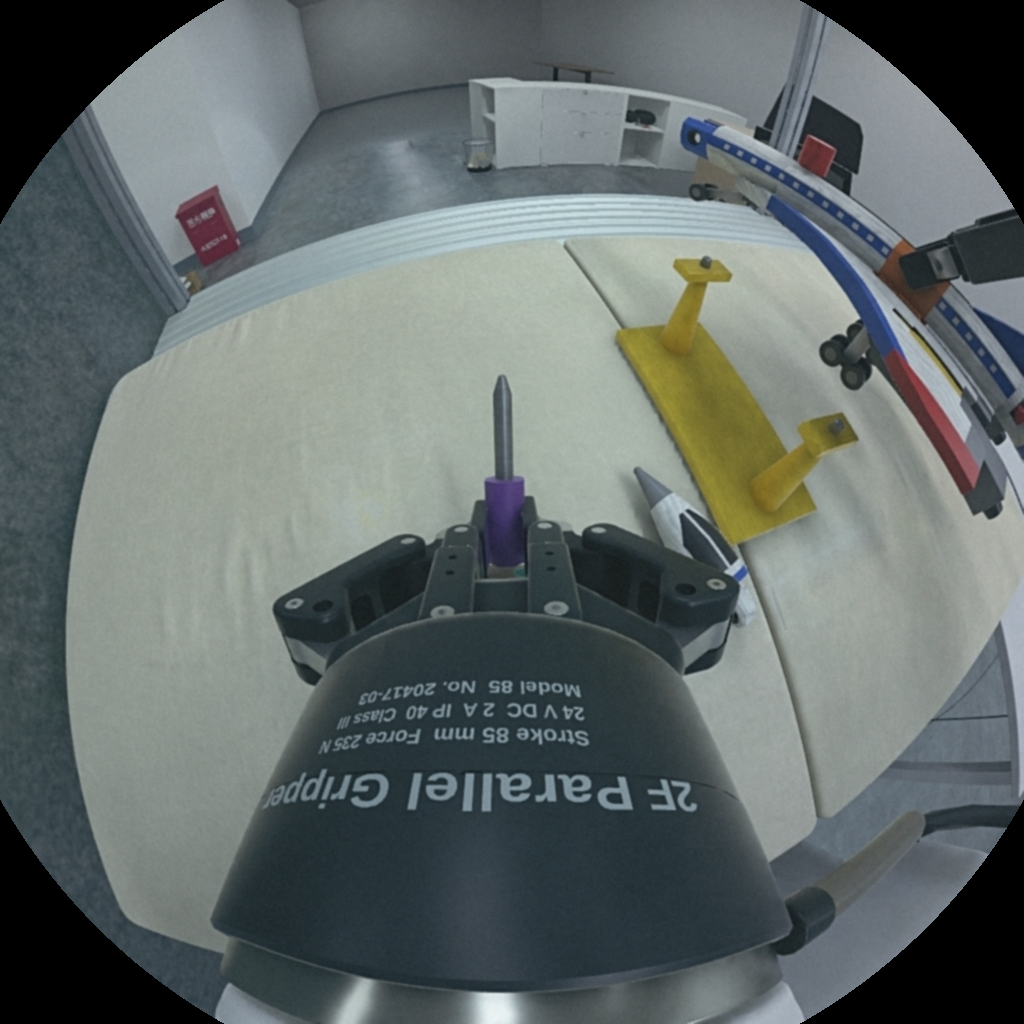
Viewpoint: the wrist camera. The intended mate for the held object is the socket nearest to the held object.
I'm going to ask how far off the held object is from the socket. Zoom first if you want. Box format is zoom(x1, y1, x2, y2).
zoom(380, 420, 580, 620)
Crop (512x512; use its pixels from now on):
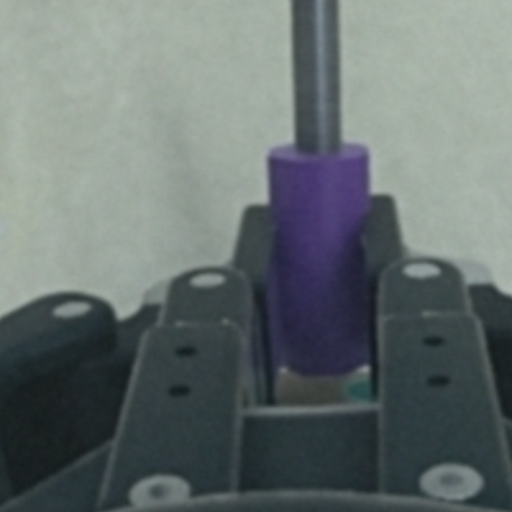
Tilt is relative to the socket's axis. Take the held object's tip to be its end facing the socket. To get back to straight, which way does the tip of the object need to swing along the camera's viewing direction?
Toward the camera
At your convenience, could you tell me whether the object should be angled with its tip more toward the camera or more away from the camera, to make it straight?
Toward
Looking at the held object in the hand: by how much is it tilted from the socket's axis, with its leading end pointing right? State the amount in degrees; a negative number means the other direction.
1.1
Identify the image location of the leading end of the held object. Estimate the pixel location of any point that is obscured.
(324, 358)
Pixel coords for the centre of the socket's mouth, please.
(398, 390)
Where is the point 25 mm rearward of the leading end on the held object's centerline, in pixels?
(320, 223)
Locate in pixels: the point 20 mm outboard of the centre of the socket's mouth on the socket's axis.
(399, 280)
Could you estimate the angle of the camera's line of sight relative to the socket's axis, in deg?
75.1
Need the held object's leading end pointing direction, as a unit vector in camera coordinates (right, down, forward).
[0.02, 0.96, 0.27]
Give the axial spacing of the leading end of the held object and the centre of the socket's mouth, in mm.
6
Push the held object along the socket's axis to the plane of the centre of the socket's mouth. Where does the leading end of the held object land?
(324, 390)
